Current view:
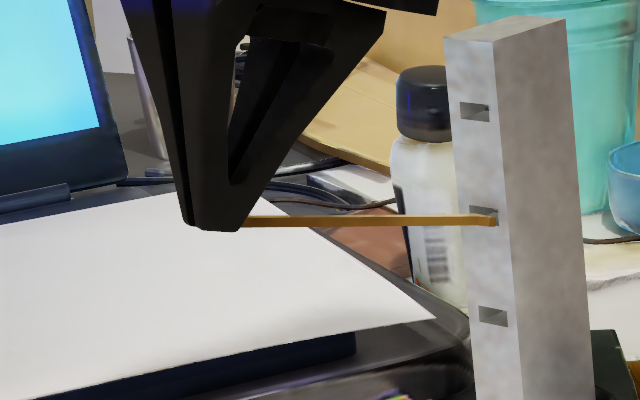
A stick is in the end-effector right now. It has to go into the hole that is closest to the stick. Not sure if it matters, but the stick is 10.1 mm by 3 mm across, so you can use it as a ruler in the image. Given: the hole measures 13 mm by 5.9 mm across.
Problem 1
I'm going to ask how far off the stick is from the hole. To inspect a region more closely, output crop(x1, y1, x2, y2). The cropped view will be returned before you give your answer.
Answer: crop(390, 160, 530, 300)
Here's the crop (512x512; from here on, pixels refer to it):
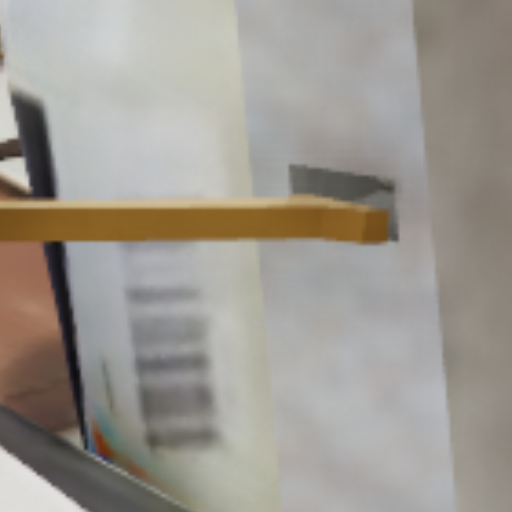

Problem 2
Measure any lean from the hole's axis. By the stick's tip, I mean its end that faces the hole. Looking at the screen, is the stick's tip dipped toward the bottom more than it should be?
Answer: Yes

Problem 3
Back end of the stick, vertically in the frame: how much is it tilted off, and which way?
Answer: 15°, up

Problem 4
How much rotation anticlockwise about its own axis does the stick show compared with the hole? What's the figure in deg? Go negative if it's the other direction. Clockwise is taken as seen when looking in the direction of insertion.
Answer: -1

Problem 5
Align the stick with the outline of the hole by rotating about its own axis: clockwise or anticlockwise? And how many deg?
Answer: anticlockwise, 1 degree

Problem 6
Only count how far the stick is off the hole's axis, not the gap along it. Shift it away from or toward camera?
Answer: Away
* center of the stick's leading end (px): [350, 219]
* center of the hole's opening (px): [343, 202]
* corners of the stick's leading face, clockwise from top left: [313, 195], [390, 210], [387, 243], [309, 227]
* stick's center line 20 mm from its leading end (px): [189, 220]
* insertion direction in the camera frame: [0.71, -0.25, 0.65]
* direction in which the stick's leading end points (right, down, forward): [0.76, 0.00, 0.65]
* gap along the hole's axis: 3 mm
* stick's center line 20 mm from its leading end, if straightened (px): [200, 278]
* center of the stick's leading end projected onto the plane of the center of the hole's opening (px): [372, 210]
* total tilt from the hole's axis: 15 degrees
